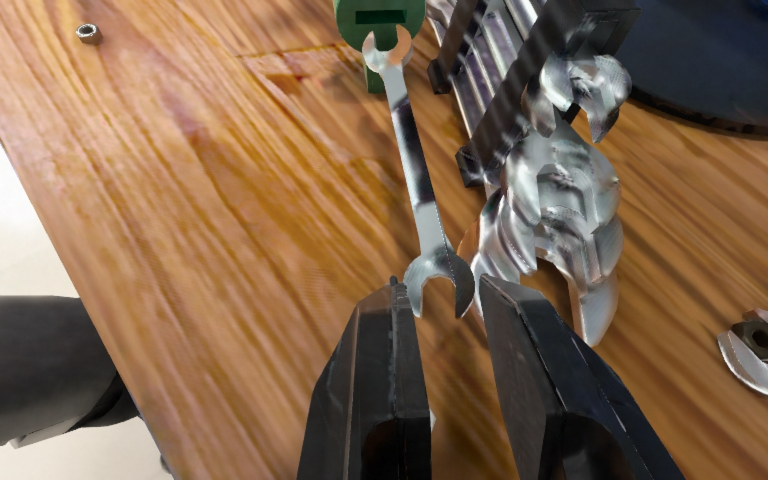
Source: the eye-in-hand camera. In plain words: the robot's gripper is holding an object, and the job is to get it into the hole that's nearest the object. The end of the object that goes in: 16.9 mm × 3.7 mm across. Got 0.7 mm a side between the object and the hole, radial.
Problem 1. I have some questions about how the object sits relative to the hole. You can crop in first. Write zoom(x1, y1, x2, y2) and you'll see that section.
zoom(240, 0, 480, 240)
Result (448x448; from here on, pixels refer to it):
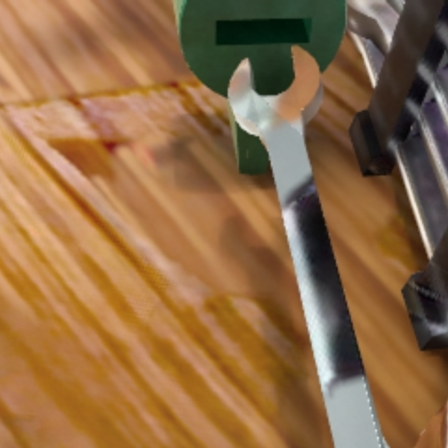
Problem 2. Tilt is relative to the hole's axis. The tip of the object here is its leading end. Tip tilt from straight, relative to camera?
5.7° toward the camera.
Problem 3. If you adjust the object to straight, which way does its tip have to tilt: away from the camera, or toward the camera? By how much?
Away from the camera, 5.7 degrees
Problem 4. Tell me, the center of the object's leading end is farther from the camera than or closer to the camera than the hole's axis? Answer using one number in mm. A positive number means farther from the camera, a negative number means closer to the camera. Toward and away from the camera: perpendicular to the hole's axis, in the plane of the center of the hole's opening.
0
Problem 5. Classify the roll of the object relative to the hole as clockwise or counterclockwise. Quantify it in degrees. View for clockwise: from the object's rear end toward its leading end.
counterclockwise, 18.5 degrees
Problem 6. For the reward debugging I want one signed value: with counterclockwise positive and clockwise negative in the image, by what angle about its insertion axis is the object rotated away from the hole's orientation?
18.5°
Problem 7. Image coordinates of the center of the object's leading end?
(269, 59)
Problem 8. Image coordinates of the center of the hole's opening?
(263, 31)
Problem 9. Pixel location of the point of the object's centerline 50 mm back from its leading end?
(320, 290)
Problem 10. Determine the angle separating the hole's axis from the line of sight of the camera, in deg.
35.8 degrees
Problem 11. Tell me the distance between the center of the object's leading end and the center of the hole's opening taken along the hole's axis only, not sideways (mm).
8 mm
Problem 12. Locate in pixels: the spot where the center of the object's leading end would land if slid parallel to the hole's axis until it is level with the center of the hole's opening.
(263, 31)
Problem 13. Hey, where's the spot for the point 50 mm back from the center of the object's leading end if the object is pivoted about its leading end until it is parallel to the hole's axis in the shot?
(318, 271)
